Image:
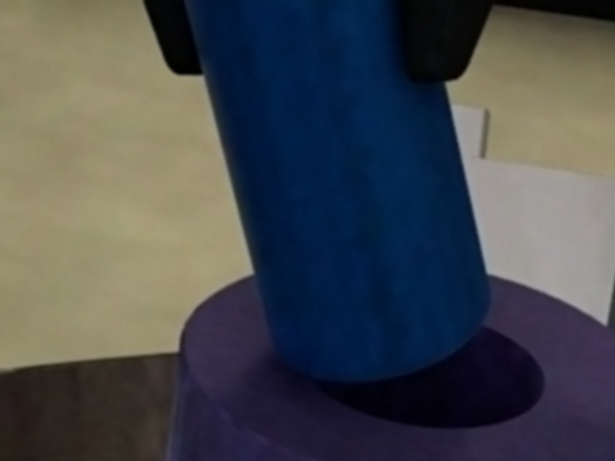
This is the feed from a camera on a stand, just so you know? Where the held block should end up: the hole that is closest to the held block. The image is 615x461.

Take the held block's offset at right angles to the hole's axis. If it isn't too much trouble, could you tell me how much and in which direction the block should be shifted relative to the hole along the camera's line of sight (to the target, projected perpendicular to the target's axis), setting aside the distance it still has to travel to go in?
1.6 mm away from the camera
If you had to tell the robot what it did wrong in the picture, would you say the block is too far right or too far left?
I'd say it's too far left.
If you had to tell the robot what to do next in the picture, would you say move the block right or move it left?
I'd say move it right.
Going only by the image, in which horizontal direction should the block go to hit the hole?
Rightward
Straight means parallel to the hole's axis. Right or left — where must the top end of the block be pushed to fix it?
It must be pushed to the right.
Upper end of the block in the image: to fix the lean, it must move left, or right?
right
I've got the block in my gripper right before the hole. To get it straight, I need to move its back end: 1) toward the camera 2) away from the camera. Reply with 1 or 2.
2
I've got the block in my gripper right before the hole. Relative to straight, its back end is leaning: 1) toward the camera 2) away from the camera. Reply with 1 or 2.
1
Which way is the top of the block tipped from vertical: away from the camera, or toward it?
toward
